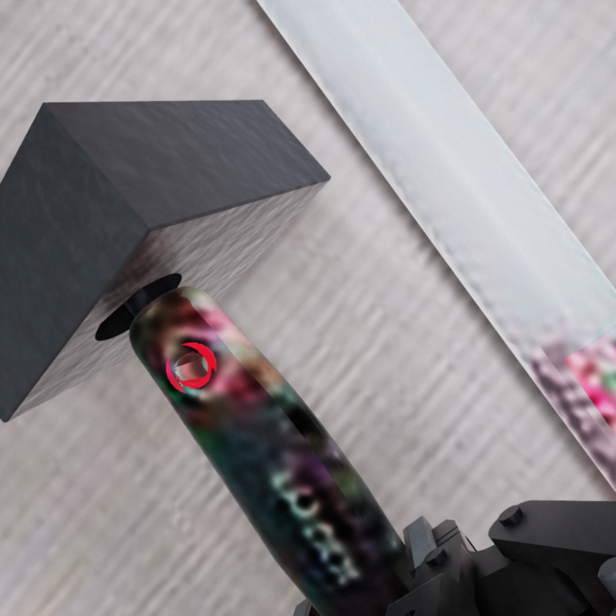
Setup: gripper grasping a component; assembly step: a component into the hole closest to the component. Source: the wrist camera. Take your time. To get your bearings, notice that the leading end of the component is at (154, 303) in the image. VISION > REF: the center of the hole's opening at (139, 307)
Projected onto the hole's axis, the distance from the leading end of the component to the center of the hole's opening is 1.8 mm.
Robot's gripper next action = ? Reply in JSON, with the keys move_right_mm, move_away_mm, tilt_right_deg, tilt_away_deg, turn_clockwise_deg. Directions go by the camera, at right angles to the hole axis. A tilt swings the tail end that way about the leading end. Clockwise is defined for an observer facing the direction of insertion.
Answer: {"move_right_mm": -3.6, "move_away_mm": 0.5, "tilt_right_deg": 0, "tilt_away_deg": -3, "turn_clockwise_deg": 0}
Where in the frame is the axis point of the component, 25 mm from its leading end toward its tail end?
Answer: (212, 373)
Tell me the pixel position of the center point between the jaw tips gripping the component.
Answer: (382, 598)
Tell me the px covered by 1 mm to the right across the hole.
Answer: 3.7
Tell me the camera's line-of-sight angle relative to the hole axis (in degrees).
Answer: 76.0
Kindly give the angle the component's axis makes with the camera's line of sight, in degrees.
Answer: 79.9
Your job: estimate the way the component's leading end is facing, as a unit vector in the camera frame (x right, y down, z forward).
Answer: [-0.64, -0.77, 0.02]
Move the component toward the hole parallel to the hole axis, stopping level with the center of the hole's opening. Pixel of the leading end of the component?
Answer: (150, 298)
